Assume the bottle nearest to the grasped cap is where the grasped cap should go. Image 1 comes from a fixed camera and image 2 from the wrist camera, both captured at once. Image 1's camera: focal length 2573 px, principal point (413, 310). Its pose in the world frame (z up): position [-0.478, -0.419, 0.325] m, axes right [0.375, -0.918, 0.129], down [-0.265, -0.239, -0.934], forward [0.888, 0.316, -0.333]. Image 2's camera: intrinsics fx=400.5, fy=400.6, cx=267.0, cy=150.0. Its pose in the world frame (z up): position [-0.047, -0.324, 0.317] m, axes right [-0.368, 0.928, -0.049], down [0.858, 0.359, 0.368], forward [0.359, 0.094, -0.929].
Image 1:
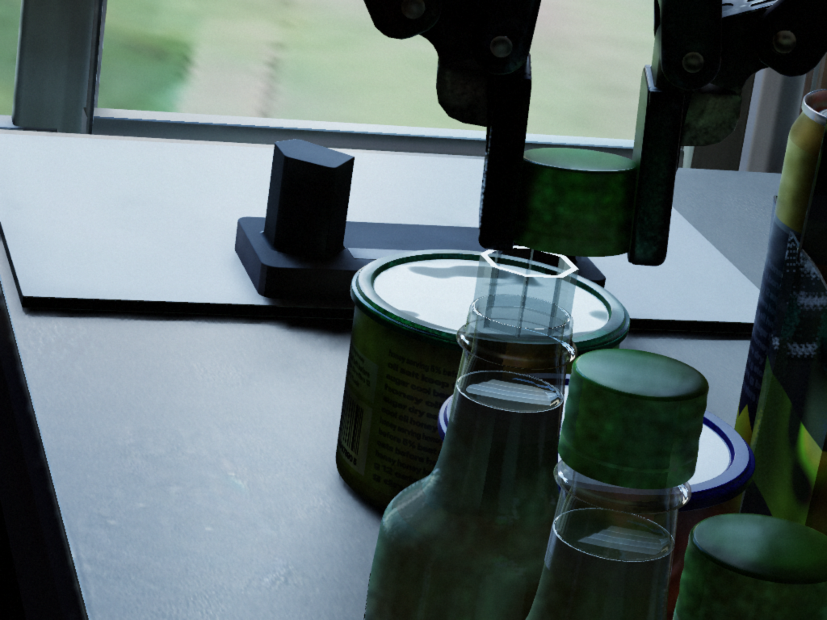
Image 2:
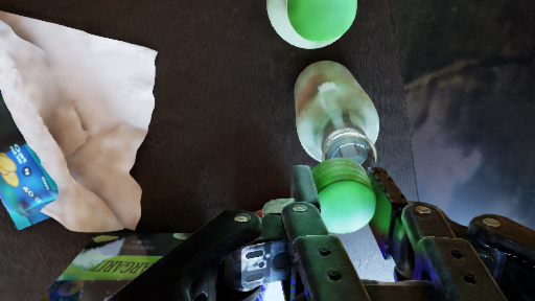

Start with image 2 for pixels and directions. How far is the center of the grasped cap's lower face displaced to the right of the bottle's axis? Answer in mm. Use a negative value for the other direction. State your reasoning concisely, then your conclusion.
Leading end at (336, 183), bottle at (355, 174)
Gap along the axis ≈ 4.5 mm
Pushed straight on, it lands at (335, 179)
Its miss has a component of 20.2 px to the left
Scale that way ≈ 2.35 px/mm
Offset = 20.2 / 2.35 = 8.6 mm
=> -8.6
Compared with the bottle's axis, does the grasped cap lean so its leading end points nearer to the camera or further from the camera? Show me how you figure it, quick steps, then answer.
Leading end at (336, 183)
10 mm back along its center line: (340, 196)
If it were straight, that would be at (339, 194)
The difference has a component of 2.3 px further from the camera
At about 2.22 px/mm, that's 2.3 / 2.22 = 1.0 mm
Its tail end leans asin(1.0 / 10) = 6° that way, so its leading end points nearer to the camera
=> nearer
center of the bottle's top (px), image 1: (529, 261)
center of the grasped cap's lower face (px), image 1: (571, 242)
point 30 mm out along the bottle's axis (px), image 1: (550, 123)
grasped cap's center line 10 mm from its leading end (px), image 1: (575, 195)
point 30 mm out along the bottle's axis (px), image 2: (368, 209)
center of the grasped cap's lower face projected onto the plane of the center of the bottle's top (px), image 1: (568, 262)
